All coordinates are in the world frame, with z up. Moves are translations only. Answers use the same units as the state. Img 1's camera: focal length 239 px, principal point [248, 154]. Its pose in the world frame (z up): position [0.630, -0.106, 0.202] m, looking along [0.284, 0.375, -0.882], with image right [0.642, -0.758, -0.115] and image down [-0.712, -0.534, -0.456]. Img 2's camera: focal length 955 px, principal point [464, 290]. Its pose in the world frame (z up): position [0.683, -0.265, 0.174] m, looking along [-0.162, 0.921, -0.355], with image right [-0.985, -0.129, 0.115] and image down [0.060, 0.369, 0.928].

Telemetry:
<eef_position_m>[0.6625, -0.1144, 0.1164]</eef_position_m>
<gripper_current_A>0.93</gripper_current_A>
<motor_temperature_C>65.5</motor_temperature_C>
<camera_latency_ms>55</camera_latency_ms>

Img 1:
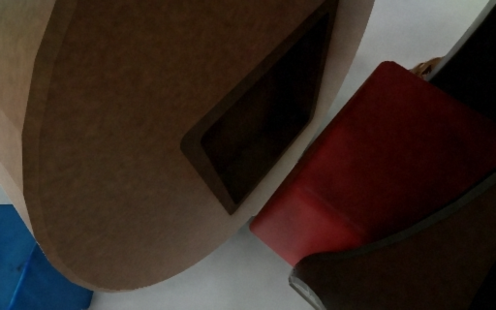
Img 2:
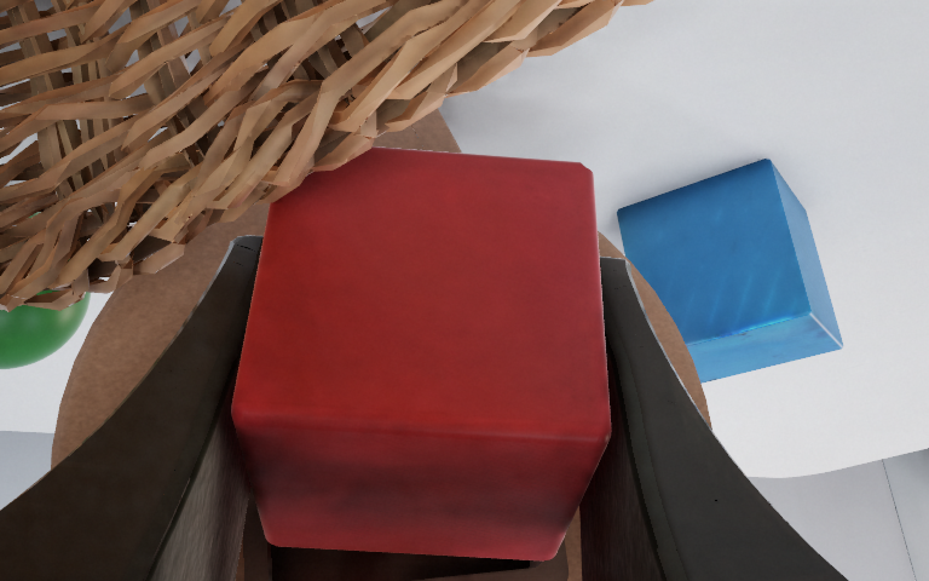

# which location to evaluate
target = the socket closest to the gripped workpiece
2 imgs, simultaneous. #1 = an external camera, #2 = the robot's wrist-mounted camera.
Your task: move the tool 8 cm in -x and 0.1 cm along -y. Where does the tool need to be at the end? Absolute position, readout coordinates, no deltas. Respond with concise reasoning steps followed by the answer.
Now at [0.6625, -0.1144, 0.1164]
Move by [-0.0800, -0.0010, 0.0000]
x: 0.6625 - 0.0800 = 0.5825
y: -0.1144 - 0.0010 = -0.1154
z: 0.1164 + 0.0000 = 0.1164
Answer: [0.5825, -0.1154, 0.1164]

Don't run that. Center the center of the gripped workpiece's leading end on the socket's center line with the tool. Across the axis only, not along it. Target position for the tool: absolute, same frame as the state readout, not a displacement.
[0.6652, -0.1144, 0.1159]
